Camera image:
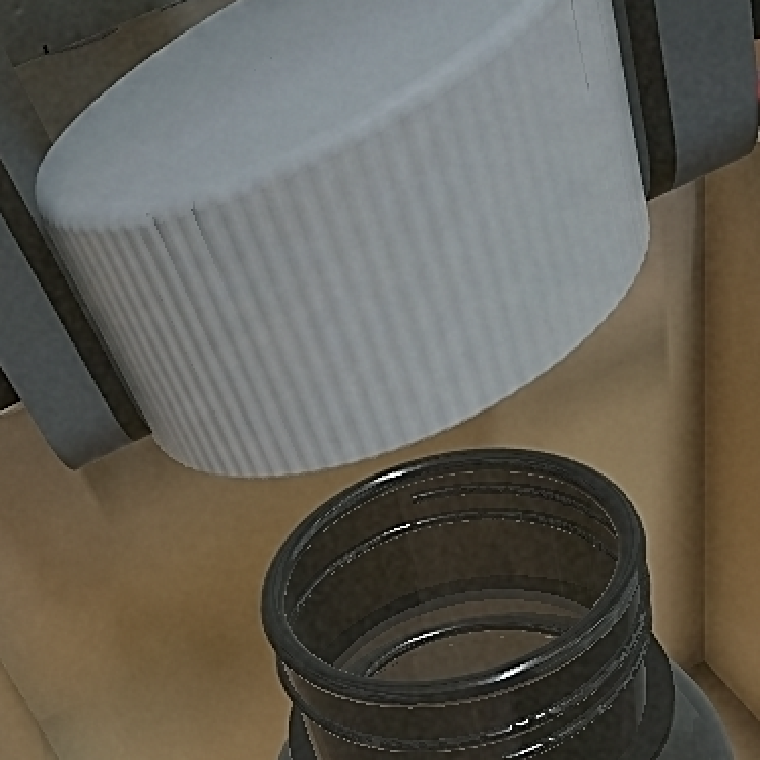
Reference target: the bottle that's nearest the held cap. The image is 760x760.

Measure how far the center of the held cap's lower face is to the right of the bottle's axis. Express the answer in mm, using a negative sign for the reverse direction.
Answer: -0.9

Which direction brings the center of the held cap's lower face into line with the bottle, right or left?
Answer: right

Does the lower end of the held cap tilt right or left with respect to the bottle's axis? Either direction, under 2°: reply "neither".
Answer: right

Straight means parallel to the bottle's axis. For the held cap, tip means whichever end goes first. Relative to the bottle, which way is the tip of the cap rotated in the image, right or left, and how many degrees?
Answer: Right, 7 degrees

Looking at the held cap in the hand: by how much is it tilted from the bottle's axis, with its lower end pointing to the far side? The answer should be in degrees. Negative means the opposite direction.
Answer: -1

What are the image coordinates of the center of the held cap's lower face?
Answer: [378, 314]

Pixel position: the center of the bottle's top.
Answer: [441, 557]

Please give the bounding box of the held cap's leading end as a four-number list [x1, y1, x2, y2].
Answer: [149, 170, 650, 480]

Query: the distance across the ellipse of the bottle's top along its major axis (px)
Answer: 399

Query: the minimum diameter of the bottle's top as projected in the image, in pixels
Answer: 241

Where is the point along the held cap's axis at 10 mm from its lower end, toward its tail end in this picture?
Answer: [331, 180]

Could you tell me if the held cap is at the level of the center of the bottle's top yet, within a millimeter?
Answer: no

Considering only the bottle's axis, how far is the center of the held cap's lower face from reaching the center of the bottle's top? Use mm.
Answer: 22.9 mm

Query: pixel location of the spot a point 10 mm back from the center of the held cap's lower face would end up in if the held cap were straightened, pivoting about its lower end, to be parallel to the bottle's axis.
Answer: [348, 175]

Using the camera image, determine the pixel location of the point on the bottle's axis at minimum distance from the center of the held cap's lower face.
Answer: [390, 309]

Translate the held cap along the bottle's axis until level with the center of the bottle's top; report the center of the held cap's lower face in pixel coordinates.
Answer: [430, 561]
